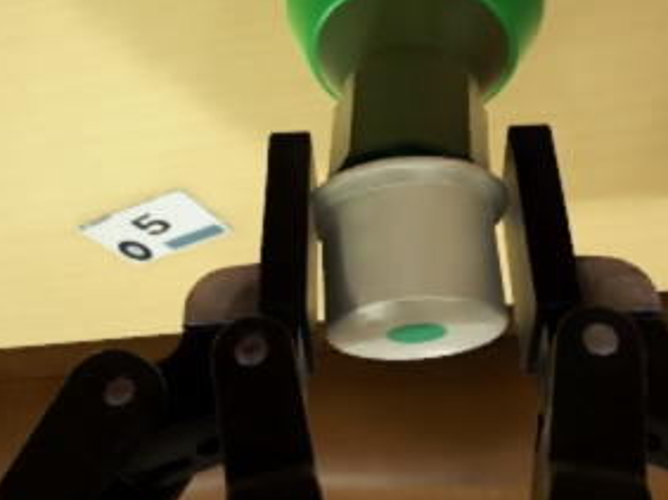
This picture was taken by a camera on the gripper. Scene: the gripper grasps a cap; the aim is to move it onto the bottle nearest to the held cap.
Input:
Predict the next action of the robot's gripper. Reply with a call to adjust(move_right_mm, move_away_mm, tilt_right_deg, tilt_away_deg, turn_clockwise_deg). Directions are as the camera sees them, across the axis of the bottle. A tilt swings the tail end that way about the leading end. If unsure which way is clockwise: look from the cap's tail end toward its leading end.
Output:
adjust(0.4, 2.1, -6, -10, 0)
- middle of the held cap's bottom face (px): (404, 205)
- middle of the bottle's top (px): (407, 191)
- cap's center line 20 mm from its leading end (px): (415, 313)
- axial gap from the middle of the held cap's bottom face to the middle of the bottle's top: 5 mm
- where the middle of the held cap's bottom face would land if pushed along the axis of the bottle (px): (405, 184)
